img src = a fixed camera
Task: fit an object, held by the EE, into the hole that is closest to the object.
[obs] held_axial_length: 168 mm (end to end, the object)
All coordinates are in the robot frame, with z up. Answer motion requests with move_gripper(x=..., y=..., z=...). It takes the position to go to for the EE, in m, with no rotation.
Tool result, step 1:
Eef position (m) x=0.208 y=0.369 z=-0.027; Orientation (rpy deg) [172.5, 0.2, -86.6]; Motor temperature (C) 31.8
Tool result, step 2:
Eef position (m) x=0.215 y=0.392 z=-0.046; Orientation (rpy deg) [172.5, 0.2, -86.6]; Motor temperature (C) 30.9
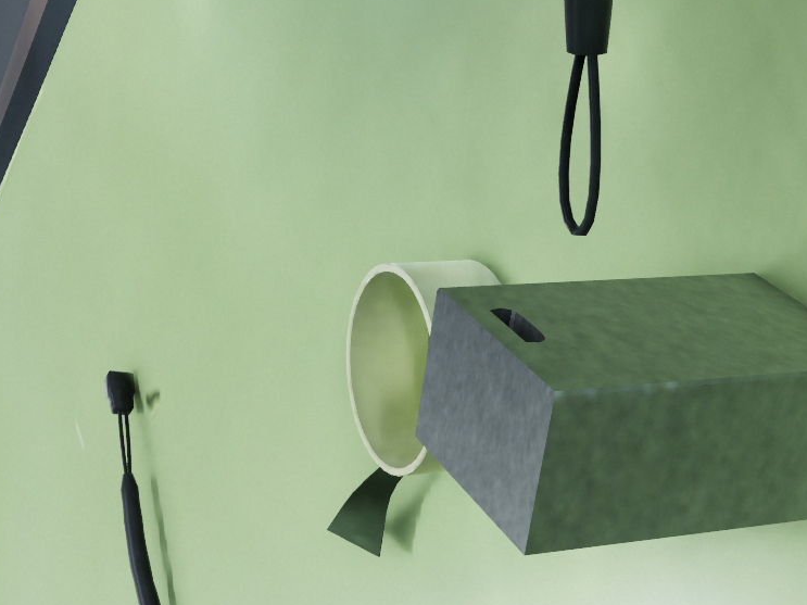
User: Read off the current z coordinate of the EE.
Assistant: -0.046

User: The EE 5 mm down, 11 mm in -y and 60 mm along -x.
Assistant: move_gripper(x=0.155, y=0.381, z=-0.051)

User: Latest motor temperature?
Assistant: 30.9 C

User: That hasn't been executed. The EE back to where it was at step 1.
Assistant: move_gripper(x=0.208, y=0.369, z=-0.027)
